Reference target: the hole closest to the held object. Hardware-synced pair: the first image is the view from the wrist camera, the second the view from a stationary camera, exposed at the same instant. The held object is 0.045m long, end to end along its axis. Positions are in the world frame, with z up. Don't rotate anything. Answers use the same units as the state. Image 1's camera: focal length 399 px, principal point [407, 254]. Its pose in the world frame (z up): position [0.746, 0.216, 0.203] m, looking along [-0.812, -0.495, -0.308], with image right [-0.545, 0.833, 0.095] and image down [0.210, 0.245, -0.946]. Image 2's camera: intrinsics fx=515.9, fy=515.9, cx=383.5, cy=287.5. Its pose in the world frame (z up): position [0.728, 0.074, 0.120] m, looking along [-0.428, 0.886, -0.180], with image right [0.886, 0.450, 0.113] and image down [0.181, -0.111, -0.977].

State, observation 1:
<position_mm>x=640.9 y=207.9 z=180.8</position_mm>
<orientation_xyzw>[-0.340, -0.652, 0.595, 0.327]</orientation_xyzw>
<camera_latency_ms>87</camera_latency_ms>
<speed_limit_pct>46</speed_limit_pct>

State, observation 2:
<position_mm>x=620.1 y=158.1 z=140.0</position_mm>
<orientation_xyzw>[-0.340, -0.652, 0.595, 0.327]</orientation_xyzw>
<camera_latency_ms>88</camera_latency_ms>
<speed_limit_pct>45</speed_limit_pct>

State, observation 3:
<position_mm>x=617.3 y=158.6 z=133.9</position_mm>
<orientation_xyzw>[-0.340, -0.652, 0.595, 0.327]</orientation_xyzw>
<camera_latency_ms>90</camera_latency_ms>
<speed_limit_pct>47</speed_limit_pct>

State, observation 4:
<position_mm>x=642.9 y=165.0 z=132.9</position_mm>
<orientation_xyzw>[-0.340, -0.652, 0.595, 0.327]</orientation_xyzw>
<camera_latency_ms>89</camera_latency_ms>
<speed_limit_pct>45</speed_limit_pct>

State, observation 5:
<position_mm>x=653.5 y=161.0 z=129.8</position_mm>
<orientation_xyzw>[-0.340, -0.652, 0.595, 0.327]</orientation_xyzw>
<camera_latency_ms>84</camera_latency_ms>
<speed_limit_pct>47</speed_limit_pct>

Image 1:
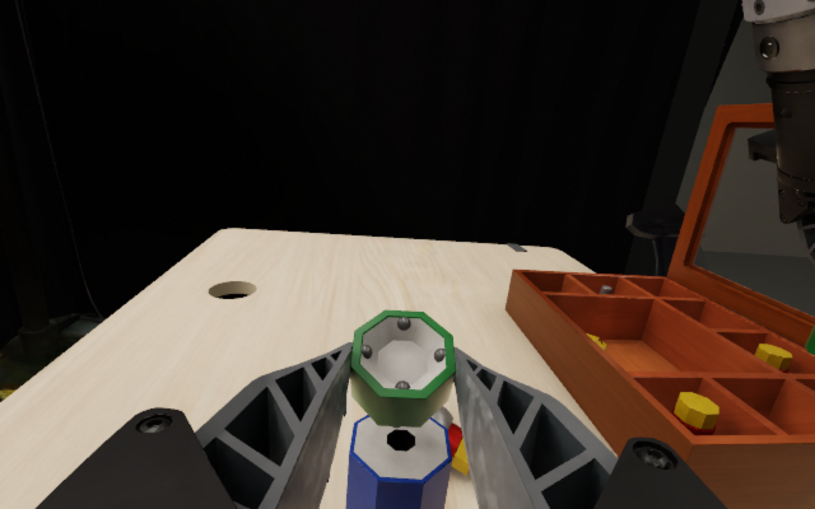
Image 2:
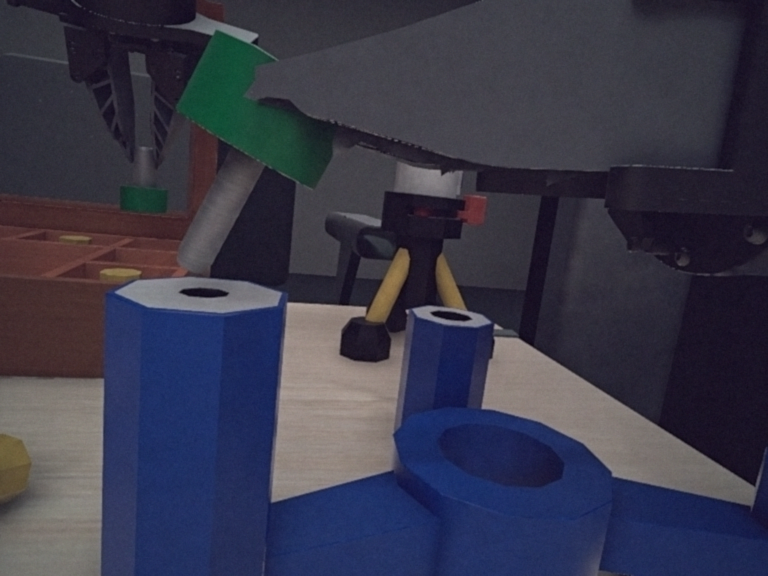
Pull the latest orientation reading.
[-0.340, -0.652, 0.595, 0.327]

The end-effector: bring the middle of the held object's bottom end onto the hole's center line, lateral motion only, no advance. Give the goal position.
x=654.6 y=164.7 z=129.8
